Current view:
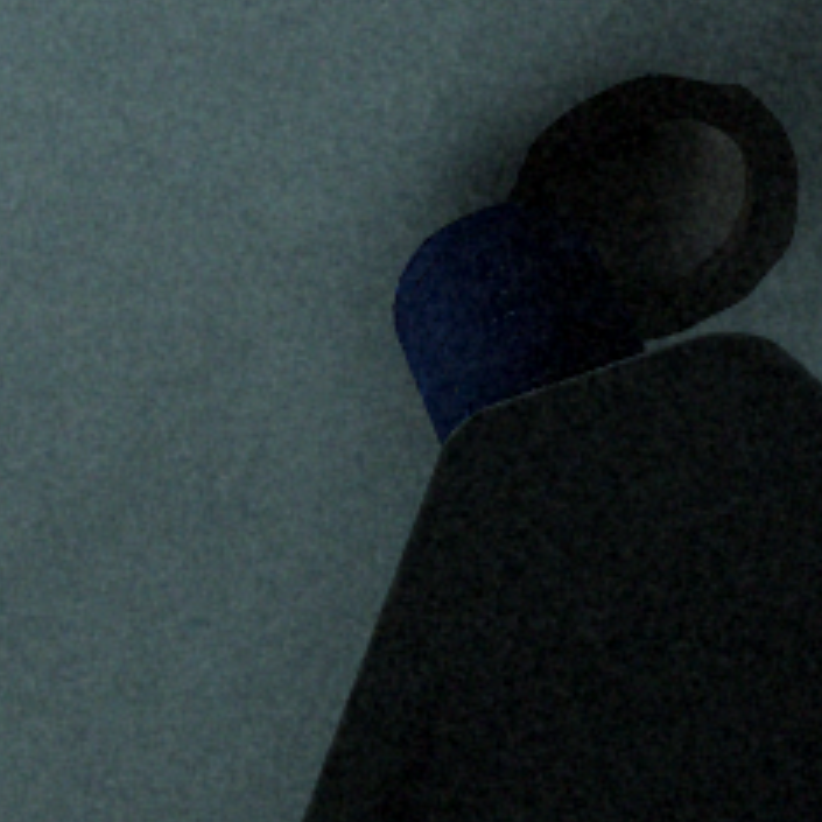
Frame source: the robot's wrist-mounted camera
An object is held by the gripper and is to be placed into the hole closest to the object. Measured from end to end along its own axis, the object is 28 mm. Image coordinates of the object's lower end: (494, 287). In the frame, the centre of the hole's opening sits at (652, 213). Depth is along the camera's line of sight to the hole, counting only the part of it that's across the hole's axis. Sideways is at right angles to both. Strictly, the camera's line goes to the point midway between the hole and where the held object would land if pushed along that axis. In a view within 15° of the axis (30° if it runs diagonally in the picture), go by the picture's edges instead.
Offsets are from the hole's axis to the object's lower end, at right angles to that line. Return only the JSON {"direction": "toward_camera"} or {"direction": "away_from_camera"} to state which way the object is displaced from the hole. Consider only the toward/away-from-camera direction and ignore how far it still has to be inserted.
{"direction": "toward_camera"}

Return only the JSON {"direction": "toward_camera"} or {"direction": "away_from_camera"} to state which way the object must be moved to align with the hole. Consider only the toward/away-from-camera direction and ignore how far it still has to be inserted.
{"direction": "away_from_camera"}
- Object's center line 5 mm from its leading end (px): (526, 361)
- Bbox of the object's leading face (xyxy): [387, 195, 598, 376]
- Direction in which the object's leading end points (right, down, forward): [-0.25, -0.52, 0.82]

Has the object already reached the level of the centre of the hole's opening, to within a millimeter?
No
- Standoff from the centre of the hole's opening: 5.1 mm
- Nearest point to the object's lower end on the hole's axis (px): (695, 280)
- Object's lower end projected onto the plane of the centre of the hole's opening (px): (456, 218)
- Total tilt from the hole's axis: 3°
